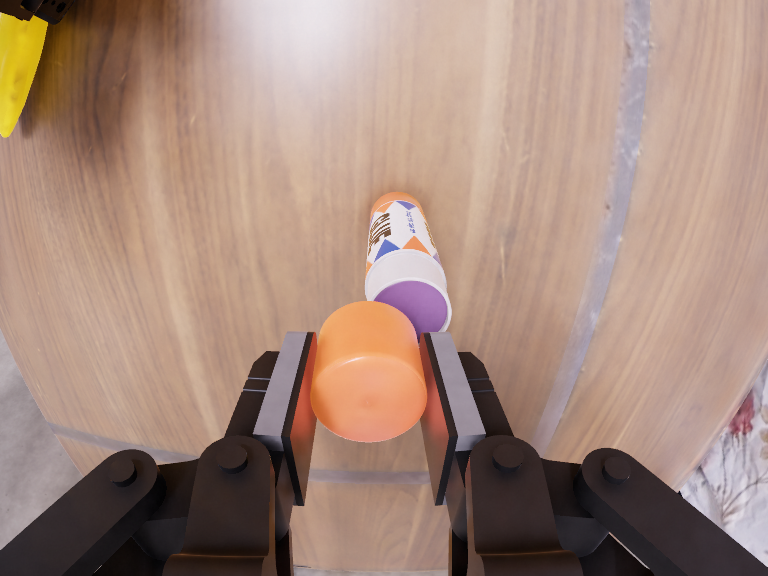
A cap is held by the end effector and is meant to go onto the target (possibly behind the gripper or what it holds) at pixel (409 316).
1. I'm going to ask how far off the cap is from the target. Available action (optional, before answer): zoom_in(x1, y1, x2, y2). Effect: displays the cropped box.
zoom_in(260, 160, 570, 470)
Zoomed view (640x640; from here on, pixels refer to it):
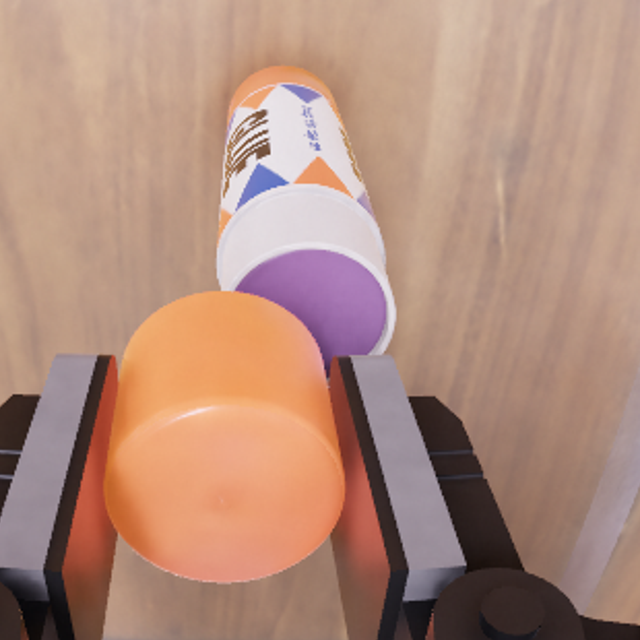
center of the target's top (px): (308, 322)
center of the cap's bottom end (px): (222, 382)
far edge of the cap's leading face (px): (228, 462)
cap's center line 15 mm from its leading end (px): (223, 449)
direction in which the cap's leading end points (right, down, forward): [-0.05, -0.40, 0.91]
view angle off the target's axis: 32 degrees
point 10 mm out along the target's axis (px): (313, 363)
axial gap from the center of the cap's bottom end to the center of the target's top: 9.0 mm

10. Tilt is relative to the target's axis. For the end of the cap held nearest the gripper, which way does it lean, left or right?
right

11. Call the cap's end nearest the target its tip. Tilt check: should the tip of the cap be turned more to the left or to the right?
right

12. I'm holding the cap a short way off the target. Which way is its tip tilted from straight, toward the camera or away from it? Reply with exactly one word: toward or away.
away

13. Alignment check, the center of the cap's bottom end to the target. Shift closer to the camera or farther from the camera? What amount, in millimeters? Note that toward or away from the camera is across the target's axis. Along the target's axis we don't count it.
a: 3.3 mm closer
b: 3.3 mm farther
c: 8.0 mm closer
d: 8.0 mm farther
a
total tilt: 5 degrees
